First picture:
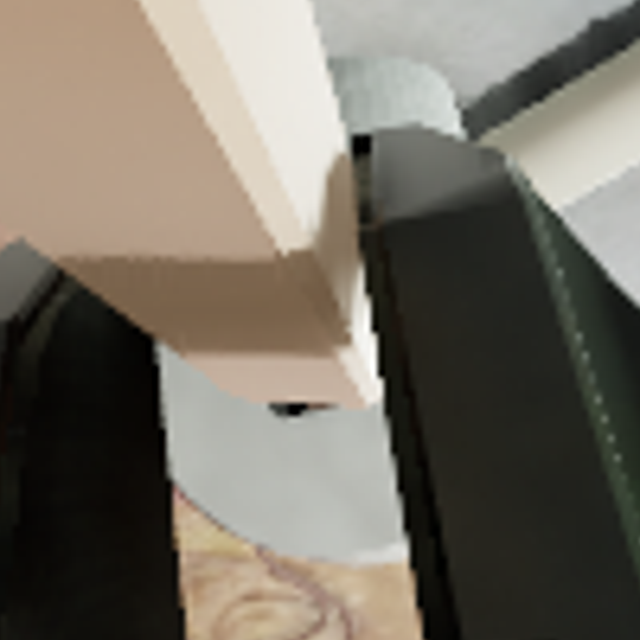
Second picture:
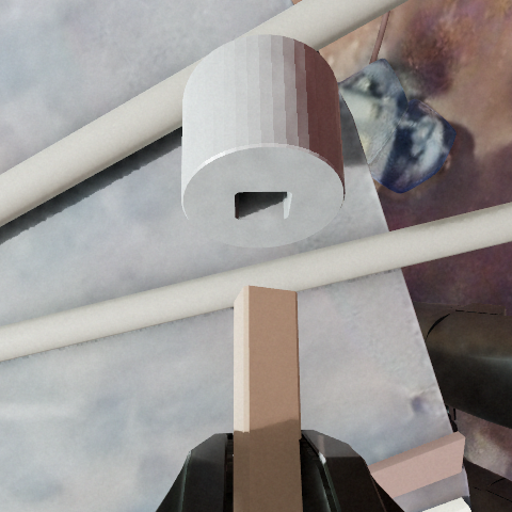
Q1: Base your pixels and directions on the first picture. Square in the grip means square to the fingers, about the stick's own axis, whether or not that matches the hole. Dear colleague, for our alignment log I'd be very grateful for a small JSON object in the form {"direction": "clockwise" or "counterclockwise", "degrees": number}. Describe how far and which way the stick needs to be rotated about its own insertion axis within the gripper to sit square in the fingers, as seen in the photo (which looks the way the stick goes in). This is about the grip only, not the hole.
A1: {"direction": "counterclockwise", "degrees": 15}

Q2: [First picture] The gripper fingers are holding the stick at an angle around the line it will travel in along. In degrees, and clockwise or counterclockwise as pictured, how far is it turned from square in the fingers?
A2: 15 degrees, clockwise

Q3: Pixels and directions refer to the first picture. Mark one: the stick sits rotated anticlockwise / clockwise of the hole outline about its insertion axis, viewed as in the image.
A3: clockwise

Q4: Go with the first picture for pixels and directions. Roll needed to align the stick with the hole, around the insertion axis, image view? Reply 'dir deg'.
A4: ccw 16

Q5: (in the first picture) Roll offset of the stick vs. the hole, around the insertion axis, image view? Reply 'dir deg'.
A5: cw 16

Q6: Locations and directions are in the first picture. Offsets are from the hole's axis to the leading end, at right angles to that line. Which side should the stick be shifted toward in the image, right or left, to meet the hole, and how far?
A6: Left, 1 mm

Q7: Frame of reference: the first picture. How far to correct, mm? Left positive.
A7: 1 mm

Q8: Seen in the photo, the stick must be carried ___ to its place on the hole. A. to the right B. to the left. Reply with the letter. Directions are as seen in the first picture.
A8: B

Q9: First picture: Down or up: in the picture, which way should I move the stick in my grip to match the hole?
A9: up

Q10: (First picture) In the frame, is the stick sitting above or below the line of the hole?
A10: Below

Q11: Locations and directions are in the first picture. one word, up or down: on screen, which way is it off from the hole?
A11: down
